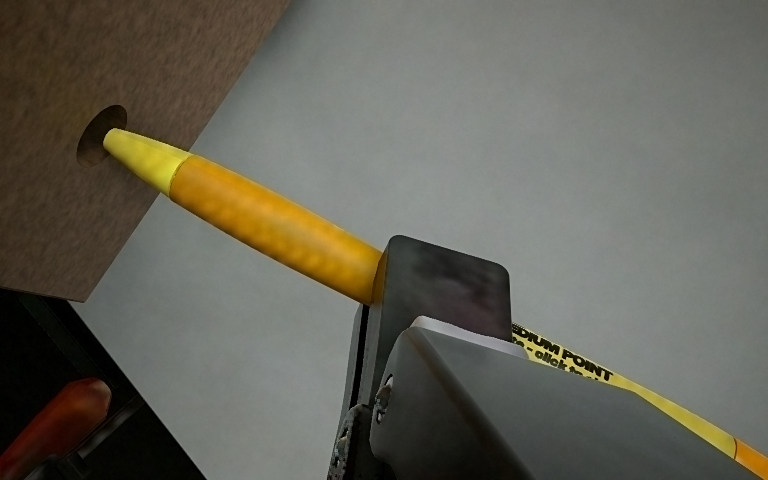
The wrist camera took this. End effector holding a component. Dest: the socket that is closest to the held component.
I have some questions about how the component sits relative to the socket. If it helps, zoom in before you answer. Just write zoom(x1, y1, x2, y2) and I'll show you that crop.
zoom(40, 40, 300, 300)
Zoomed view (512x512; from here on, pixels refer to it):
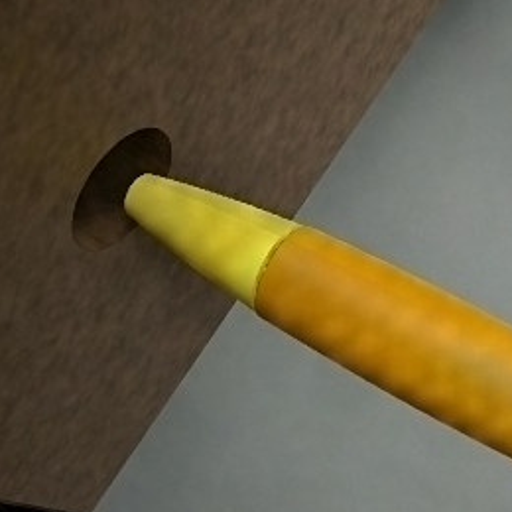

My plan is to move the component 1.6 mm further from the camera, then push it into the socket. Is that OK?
No. That move goes the wrong way. Tilt the component's back end 4.3° toward the bottom of the picture, pivoting on its leading end. Move the component 1.6 mm nearer to the camera. Then slide it straight in.
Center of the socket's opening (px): [123, 190]
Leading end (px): [137, 193]
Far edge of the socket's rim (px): [151, 208]
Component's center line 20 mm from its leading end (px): [324, 293]
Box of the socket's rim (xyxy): [71, 127, 171, 251]
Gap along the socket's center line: 0.4 mm
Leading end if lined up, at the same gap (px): [127, 192]
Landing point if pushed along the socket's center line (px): [133, 190]
